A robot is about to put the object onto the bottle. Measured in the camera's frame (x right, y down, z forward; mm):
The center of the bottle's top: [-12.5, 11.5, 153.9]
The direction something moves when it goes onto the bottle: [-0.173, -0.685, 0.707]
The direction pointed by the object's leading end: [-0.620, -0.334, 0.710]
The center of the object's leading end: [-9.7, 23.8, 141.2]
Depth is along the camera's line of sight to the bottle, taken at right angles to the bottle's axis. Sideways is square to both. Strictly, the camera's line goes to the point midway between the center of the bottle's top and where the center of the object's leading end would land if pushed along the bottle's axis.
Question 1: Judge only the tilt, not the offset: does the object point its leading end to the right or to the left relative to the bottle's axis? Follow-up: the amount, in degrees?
left, 30 degrees
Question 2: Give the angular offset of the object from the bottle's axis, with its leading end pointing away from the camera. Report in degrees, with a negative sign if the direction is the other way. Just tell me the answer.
15
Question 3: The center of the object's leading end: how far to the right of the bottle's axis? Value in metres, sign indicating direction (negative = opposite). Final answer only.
0.000
